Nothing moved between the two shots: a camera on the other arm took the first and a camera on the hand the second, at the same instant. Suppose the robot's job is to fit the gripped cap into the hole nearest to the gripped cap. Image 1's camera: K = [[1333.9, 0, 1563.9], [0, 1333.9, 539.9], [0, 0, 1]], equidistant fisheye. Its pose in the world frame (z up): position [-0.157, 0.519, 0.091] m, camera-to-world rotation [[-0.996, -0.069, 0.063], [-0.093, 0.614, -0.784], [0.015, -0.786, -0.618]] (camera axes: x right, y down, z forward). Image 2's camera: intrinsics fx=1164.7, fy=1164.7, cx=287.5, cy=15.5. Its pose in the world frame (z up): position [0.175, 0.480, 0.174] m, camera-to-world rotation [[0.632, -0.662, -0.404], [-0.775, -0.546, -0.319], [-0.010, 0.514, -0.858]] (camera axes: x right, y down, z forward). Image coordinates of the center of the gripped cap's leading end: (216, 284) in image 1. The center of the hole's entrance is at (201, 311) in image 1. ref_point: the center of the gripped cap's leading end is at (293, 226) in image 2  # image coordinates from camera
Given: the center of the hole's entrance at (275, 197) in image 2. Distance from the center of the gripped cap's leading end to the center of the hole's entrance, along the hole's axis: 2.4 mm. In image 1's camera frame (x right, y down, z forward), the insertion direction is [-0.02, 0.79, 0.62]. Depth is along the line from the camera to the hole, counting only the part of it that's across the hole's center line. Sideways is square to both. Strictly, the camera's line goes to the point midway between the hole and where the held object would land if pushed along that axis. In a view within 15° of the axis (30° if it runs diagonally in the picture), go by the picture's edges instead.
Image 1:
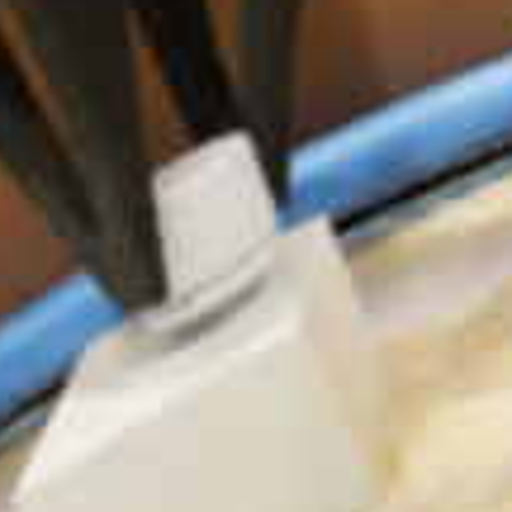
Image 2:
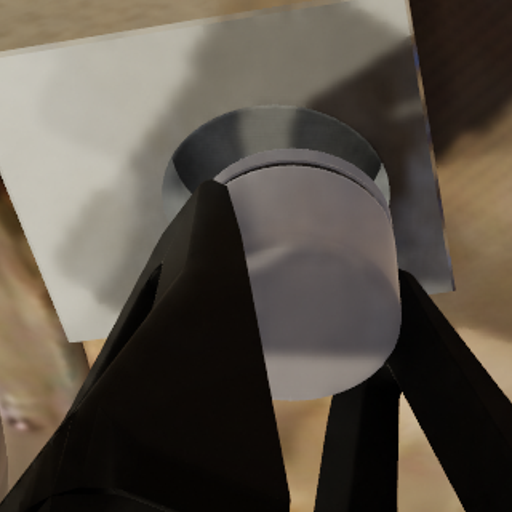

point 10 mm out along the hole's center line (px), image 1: (180, 259)
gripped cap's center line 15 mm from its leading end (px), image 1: (185, 208)
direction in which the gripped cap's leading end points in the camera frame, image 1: [-0.01, 0.78, 0.63]
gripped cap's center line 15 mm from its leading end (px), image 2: (291, 295)
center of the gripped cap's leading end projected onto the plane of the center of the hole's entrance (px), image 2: (293, 216)
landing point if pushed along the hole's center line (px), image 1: (221, 297)
